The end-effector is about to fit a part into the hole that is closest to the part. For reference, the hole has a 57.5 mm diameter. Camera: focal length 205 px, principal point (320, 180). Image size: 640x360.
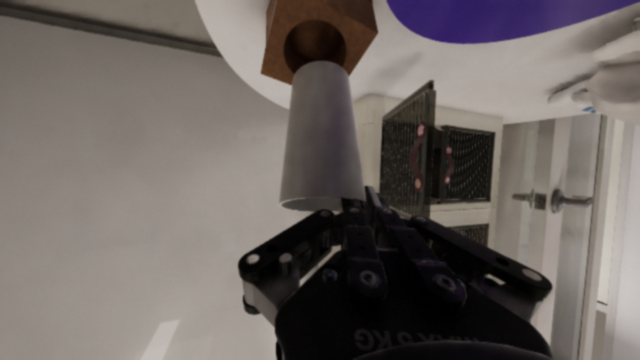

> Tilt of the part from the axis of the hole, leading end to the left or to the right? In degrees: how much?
Left, 1°
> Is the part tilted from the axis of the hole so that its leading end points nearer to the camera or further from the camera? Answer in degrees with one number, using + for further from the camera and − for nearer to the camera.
-9
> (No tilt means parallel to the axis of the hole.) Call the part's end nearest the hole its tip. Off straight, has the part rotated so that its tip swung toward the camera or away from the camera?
Toward the camera
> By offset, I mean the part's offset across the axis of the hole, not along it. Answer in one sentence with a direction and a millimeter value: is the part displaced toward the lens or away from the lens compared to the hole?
It is displaced 11.4 mm away from the lens.
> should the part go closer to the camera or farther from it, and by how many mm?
closer to the camera, 11.4 mm
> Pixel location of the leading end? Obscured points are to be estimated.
(320, 84)
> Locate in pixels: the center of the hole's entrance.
(315, 55)
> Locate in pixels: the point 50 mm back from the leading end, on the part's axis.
(321, 133)
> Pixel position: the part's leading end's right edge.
(349, 84)
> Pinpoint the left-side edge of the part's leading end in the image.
(292, 84)
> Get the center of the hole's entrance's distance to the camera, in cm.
22.1 cm
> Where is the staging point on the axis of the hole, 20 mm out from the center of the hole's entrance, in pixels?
(314, 69)
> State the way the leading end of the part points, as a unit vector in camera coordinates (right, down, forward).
[-0.01, -0.96, 0.29]
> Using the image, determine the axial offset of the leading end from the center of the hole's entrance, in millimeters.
24.6 mm
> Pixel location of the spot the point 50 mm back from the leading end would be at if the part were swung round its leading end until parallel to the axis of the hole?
(320, 127)
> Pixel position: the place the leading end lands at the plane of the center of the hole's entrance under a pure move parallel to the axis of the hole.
(321, 66)
